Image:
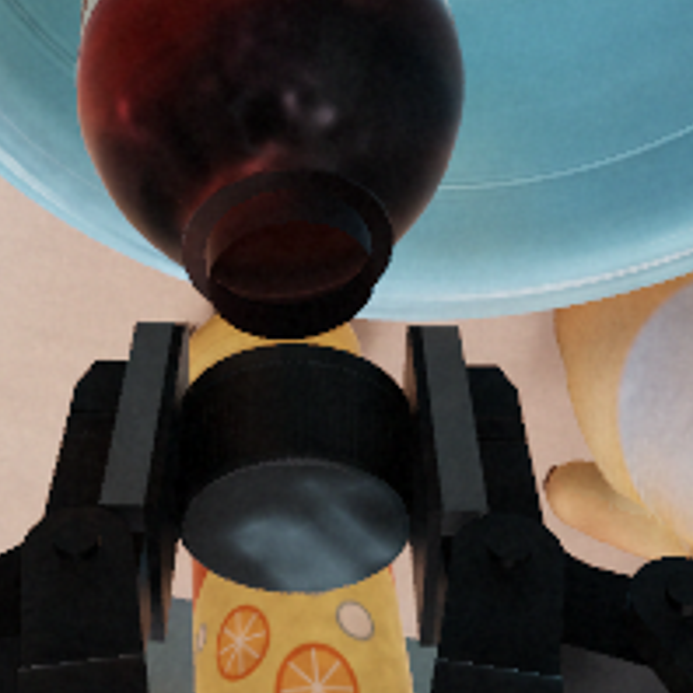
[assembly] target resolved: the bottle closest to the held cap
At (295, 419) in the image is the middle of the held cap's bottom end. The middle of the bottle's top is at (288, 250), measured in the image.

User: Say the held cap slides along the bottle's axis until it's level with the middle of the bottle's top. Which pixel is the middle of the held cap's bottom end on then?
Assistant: (276, 243)
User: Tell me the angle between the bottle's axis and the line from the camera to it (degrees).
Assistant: 44°
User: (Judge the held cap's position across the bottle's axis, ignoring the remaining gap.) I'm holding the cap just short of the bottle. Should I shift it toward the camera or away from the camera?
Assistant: I should shift it away from the camera.
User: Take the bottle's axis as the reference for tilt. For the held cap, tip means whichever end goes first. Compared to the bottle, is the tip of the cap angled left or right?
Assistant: Right.
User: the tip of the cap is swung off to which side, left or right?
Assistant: right
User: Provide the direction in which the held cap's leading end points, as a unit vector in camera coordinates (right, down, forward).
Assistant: [0.02, -0.67, 0.75]
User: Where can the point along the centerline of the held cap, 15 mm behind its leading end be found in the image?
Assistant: (294, 514)
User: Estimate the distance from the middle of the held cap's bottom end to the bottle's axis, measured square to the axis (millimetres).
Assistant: 2.5 mm
